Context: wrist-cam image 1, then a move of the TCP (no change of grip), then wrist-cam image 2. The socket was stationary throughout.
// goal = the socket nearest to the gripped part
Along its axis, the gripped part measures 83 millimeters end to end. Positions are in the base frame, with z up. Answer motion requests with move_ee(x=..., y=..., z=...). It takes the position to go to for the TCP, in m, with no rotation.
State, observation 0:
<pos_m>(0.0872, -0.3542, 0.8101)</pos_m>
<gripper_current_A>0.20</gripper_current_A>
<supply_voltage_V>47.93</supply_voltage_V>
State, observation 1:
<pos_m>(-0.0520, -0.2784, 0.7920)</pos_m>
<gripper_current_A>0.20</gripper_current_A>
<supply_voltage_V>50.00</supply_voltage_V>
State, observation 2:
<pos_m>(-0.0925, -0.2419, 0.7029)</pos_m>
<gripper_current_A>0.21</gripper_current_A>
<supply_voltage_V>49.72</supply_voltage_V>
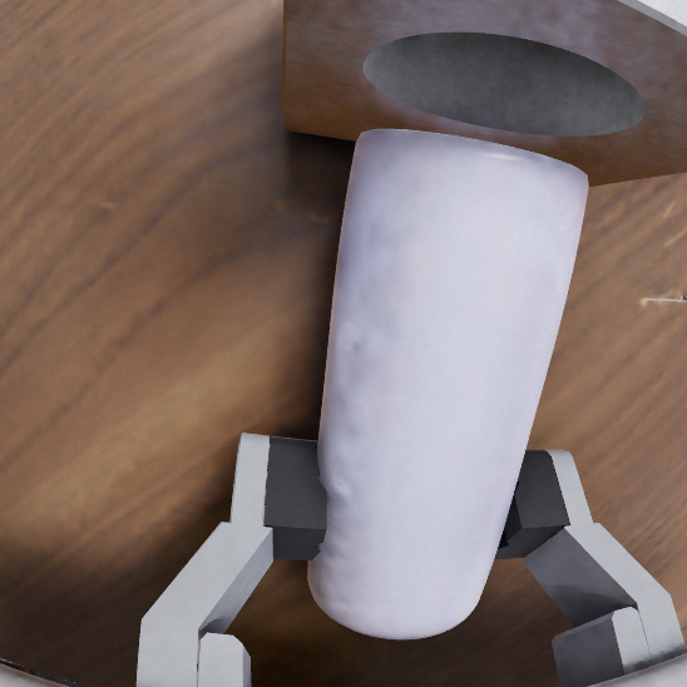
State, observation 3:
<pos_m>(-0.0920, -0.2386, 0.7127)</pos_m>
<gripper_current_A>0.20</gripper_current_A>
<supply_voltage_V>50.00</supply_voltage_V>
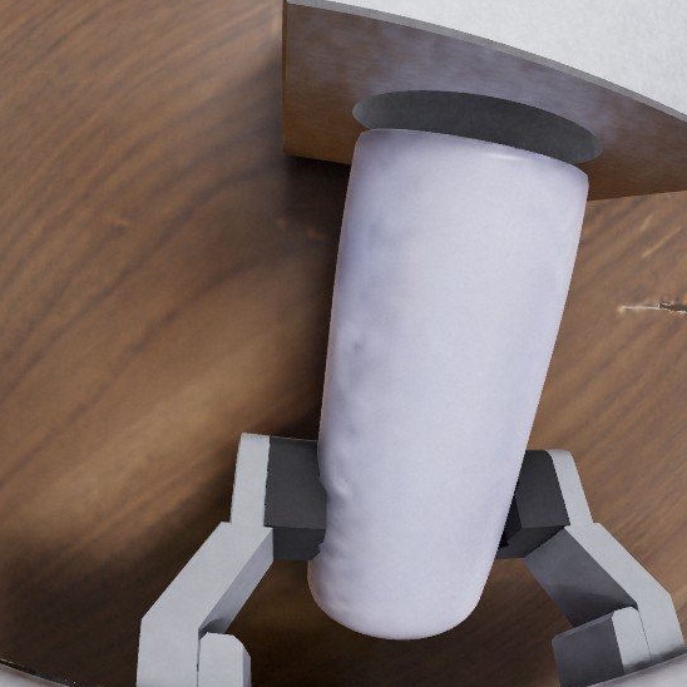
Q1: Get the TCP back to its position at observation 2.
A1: move_ee(x=-0.0925, y=-0.2419, z=0.7029)
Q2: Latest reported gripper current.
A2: 0.20 A
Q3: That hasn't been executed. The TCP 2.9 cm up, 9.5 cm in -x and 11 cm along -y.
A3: move_ee(x=-0.1870, y=-0.3486, z=0.7417)
